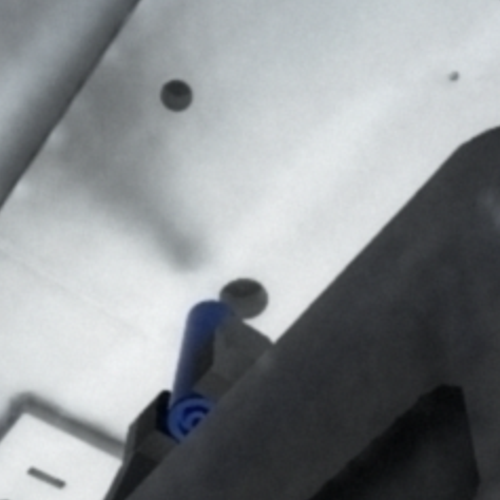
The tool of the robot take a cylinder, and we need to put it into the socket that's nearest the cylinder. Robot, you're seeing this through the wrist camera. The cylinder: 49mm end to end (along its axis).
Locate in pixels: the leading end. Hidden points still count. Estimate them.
(211, 321)
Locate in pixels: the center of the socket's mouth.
(243, 299)
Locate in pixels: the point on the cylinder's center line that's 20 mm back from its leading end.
(207, 357)
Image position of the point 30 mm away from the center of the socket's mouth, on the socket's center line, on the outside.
(245, 356)
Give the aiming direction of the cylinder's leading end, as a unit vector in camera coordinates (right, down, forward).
[0.02, -0.42, 0.91]
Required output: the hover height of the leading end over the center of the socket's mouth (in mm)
15.2
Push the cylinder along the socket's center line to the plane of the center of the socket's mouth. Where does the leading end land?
(212, 294)
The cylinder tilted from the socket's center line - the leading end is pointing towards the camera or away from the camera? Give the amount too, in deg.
5.8° away
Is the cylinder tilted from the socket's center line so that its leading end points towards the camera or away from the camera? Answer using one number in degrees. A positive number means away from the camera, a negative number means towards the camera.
5.8
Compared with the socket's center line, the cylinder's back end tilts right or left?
Left
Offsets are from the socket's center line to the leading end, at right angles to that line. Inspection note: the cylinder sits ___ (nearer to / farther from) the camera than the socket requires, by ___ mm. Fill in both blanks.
Nearer to, 2.1 mm
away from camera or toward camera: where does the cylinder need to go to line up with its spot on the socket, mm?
away from camera, 2.1 mm
